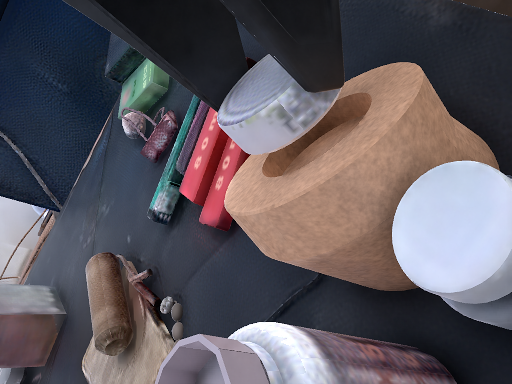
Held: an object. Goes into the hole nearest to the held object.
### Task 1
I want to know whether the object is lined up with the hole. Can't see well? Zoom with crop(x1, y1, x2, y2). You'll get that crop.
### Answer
crop(220, 20, 440, 240)
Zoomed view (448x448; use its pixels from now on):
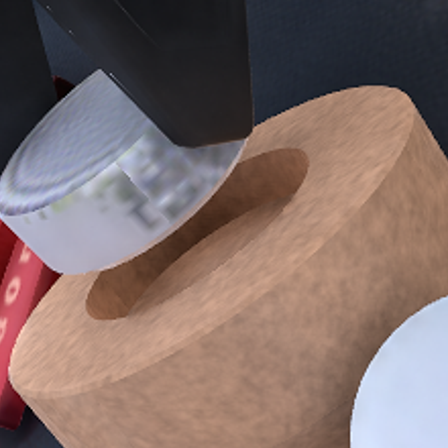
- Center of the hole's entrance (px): (191, 232)
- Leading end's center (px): (149, 187)
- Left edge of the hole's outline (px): (84, 311)
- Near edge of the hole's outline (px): (218, 267)
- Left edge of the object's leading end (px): (50, 268)
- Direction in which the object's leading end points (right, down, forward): [0.62, 0.64, 0.44]
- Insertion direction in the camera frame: [0.60, 0.74, 0.31]
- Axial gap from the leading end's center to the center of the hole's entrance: 8.7 mm
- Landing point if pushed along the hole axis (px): (183, 233)
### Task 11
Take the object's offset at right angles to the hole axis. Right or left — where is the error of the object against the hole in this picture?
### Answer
Left
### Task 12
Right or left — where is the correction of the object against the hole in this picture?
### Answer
Right
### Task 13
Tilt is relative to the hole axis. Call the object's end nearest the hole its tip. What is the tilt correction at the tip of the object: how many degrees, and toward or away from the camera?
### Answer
9° toward the camera
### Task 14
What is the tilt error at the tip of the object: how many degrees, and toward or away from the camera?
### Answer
9° away from the camera
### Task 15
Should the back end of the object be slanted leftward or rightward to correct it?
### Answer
It should be slanted rightward.
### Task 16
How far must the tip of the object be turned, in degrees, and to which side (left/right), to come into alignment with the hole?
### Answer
3 degrees, left
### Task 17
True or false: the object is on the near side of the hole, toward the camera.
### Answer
False
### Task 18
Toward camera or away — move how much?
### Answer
1.7 mm toward the camera.
